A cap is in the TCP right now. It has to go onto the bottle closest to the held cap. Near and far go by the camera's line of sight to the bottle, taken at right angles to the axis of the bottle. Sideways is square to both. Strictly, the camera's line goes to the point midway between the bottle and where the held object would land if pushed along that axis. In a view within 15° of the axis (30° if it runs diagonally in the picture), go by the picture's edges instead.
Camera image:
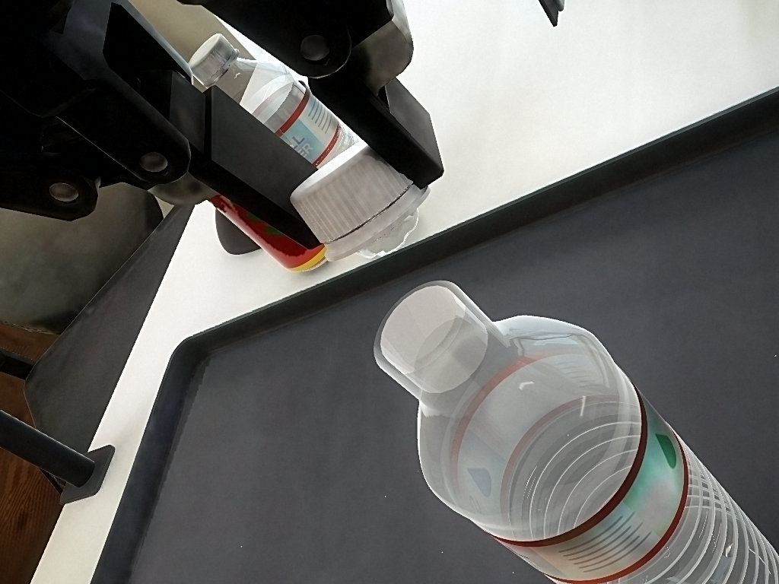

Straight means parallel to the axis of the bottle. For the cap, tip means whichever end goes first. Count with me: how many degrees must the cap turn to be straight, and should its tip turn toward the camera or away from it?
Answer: 19 degrees, away from the camera.
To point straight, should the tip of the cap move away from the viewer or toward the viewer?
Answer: away
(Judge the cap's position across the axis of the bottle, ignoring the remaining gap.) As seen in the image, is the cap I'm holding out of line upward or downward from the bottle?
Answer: upward
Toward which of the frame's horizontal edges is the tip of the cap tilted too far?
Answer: Toward the bottom edge
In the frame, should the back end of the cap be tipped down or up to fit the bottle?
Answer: down
